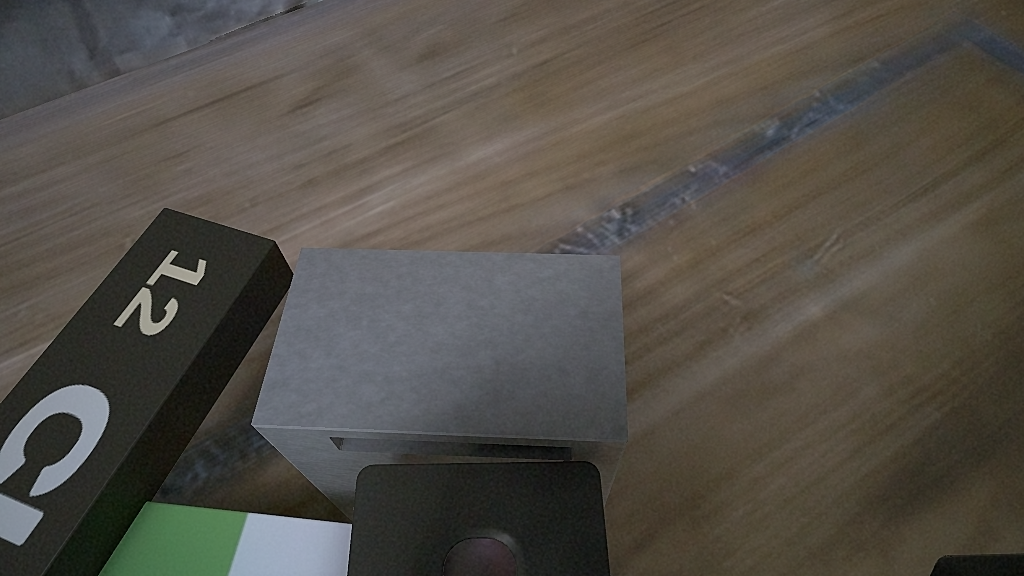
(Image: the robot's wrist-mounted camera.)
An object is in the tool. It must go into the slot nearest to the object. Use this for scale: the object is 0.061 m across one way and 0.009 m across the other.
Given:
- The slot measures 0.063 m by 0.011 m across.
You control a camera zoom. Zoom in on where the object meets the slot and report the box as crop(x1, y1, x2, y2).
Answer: crop(280, 16, 840, 576)
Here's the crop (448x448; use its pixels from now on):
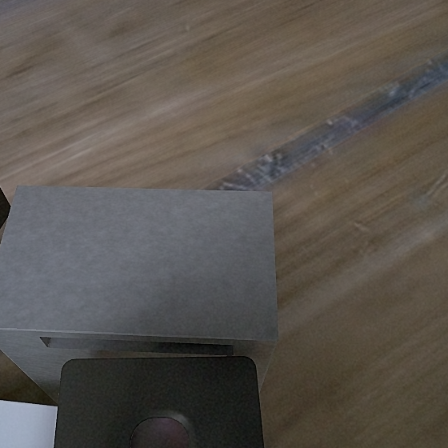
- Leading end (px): (159, 360)
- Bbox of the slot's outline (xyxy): [38, 336, 235, 355]
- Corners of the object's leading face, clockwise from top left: (64, 358), (252, 355), (248, 363), (69, 366)
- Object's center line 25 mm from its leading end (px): (159, 444)
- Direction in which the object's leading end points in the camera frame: [-0.03, -0.85, 0.52]
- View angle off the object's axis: 74.2°
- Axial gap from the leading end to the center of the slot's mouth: 4 mm
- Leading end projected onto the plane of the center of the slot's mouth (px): (160, 347)
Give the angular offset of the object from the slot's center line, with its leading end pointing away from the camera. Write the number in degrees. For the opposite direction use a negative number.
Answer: -0.7
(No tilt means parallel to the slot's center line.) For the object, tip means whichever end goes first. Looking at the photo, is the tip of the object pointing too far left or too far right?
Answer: It's pointing too far left.
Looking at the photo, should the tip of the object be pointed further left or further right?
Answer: It should be pointed further right.
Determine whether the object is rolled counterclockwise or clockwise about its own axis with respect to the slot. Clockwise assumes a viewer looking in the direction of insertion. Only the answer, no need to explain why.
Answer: Clockwise
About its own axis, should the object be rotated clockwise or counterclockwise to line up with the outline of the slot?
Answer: Counterclockwise
